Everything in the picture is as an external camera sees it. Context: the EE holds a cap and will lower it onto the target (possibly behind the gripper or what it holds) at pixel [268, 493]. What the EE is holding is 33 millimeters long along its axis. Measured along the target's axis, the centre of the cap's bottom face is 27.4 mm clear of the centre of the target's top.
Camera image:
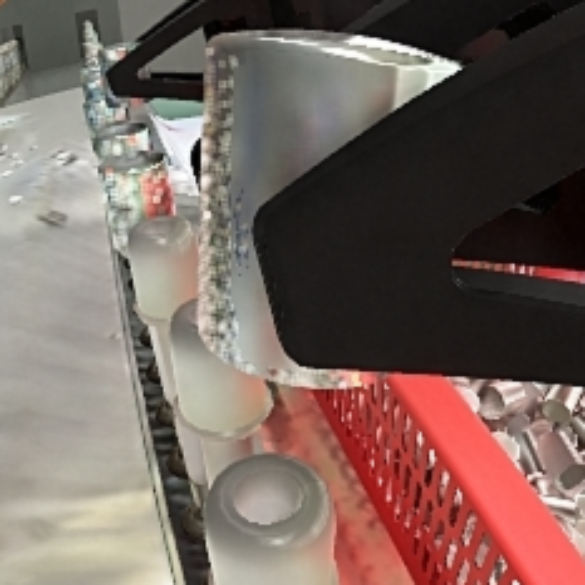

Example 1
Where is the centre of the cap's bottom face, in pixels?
(306, 325)

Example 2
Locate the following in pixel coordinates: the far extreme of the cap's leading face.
(301, 281)

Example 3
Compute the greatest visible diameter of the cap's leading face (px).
217 px

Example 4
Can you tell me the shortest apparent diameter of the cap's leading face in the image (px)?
105 px

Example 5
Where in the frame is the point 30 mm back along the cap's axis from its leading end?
(337, 64)

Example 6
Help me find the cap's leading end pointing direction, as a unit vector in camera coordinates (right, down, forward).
[-0.07, 0.78, 0.62]

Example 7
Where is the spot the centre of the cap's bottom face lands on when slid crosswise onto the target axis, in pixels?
(261, 341)

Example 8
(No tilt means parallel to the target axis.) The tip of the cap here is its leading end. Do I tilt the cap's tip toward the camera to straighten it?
No.

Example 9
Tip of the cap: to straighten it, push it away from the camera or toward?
Away

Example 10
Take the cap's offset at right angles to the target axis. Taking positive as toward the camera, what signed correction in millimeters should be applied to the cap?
+3.2 mm
